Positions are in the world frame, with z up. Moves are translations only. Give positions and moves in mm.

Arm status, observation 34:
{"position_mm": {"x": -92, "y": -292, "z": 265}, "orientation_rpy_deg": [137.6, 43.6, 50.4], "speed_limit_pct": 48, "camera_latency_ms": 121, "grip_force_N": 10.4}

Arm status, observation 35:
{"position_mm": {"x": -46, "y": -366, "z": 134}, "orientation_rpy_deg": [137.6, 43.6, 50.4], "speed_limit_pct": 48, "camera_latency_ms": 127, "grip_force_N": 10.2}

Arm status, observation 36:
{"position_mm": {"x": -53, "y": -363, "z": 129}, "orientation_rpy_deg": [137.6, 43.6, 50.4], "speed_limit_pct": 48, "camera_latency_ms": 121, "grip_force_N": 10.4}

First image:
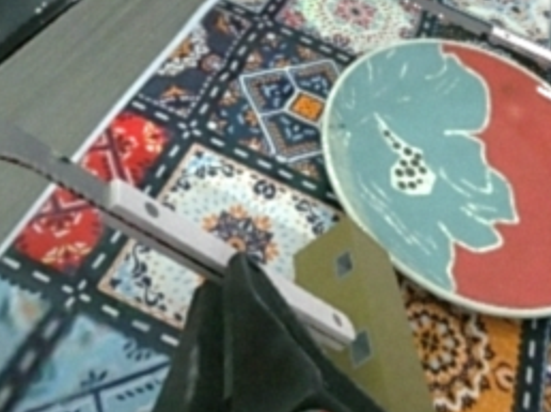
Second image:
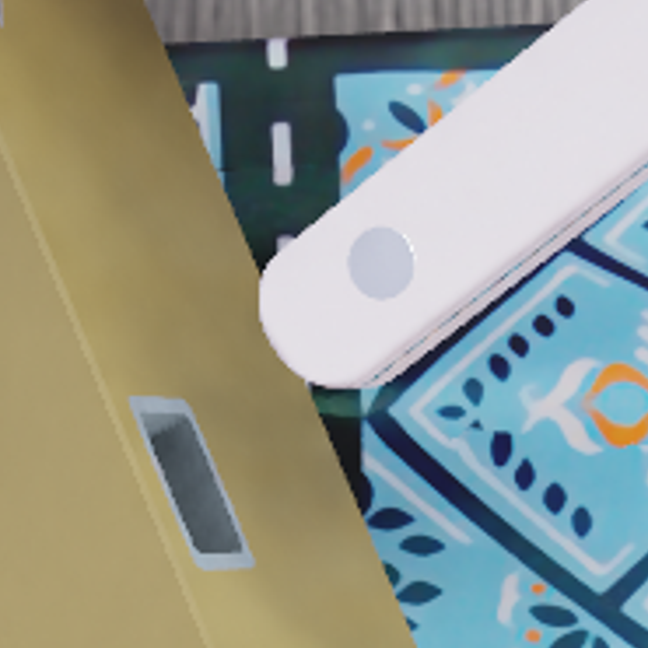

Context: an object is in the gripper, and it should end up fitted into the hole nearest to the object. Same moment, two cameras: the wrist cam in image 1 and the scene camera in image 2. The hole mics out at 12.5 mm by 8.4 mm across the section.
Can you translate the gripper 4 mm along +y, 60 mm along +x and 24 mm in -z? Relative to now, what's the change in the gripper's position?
{"x": 60, "y": 4, "z": -24}
